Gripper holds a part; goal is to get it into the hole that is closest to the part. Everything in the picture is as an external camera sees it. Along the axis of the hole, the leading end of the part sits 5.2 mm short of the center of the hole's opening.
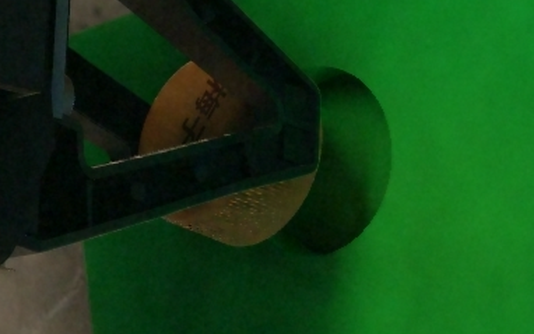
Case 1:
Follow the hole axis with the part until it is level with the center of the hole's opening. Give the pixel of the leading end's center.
[278, 164]
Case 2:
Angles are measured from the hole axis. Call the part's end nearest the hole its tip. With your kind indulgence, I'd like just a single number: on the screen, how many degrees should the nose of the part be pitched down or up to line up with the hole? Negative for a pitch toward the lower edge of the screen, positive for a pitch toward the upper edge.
+10°
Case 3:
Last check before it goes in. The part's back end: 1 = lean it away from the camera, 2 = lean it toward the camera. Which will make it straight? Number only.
2
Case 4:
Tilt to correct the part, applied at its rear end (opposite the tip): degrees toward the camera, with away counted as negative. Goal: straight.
10°
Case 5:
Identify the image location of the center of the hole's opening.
[313, 161]
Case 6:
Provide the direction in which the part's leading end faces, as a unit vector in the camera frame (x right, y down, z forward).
[0.66, 0.27, 0.70]
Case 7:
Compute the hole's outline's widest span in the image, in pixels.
191 px
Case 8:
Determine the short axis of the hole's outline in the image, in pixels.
150 px
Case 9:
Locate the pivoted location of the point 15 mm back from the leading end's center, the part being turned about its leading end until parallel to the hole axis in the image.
[201, 152]
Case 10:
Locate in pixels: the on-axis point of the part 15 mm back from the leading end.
[193, 134]
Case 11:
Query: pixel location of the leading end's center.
[259, 161]
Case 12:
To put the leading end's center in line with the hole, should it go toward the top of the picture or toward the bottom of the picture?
Up
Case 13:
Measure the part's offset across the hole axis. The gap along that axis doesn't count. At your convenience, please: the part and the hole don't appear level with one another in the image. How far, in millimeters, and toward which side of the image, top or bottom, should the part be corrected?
Toward the top, 1.5 mm
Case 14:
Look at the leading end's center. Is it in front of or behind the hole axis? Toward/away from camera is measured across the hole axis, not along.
Behind
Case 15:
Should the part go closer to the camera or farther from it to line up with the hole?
Closer
